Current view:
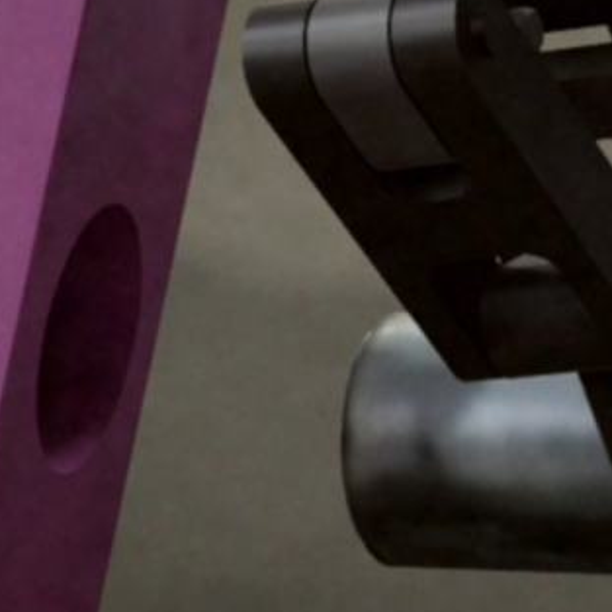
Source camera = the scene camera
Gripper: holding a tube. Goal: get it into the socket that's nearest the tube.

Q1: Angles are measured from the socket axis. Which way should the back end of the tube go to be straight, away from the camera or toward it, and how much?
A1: Away from the camera, 7 degrees.
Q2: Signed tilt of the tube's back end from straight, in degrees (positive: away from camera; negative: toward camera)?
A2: -7°
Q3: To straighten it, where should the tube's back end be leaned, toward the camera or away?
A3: It should be leaned away from the camera.
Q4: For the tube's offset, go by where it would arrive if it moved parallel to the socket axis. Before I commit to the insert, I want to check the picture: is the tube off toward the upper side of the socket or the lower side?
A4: It's off toward the lower side in the picture.
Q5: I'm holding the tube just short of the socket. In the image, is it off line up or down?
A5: down
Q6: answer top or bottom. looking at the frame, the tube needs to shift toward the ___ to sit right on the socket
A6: top
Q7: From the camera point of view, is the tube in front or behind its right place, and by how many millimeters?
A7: Behind, 13.9 mm
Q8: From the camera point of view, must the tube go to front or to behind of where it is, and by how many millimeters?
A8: To front, 13.9 mm
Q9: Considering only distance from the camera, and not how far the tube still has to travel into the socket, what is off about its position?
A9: It is too far from the camera
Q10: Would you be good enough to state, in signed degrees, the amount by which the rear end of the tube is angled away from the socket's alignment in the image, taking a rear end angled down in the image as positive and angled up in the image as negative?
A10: -10°
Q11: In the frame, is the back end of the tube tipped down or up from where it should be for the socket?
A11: up
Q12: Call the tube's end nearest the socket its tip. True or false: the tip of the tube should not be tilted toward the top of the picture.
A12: False
